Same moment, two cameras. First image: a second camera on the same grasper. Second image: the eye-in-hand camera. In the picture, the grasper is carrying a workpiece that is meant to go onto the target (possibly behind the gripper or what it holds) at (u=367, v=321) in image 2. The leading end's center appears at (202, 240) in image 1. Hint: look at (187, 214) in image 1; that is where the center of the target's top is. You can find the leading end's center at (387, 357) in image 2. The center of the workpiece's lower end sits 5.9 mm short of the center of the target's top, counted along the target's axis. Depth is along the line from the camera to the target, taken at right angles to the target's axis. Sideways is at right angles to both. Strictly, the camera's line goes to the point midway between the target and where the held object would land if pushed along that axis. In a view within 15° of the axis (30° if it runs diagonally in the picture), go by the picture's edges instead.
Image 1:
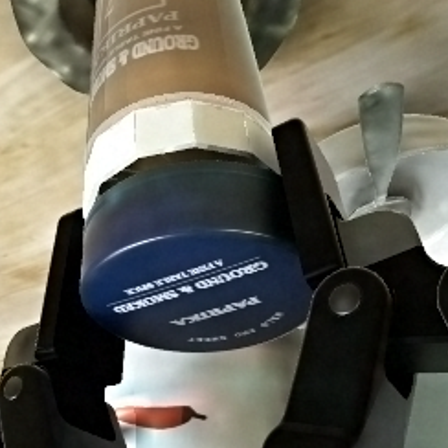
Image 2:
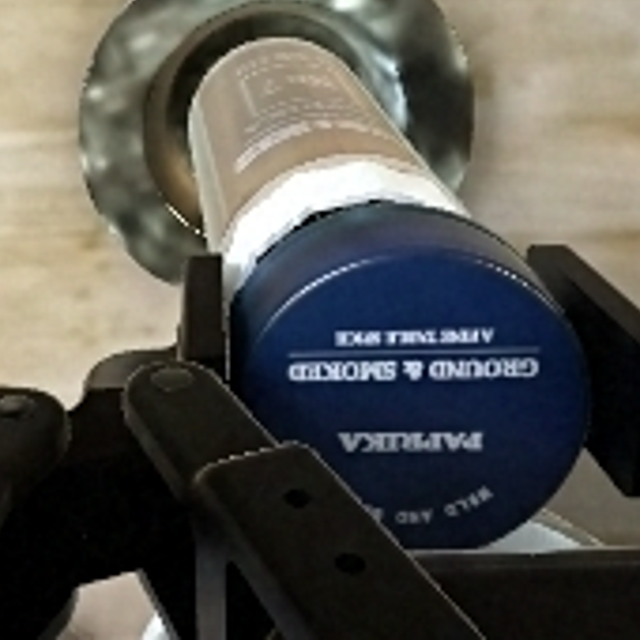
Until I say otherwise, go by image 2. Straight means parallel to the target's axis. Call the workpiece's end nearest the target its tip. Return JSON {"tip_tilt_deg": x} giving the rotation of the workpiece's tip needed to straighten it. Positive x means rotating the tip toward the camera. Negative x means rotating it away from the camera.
{"tip_tilt_deg": 3}
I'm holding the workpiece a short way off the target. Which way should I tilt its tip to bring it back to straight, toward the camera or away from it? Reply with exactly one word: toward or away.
toward
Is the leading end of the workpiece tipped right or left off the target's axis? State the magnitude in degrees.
Right, 2 deg
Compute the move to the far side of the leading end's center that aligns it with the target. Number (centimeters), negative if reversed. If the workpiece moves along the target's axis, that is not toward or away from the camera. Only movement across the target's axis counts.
-0.35
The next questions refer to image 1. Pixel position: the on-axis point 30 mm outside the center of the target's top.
(198, 336)
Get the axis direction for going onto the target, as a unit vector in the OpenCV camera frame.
[-0.05, -0.69, 0.73]
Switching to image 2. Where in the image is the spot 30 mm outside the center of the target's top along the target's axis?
(422, 436)
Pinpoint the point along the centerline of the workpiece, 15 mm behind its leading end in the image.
(409, 411)
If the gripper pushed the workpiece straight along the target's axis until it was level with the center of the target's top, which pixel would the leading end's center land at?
(377, 338)
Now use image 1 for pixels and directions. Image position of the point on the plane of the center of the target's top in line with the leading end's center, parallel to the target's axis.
(200, 218)
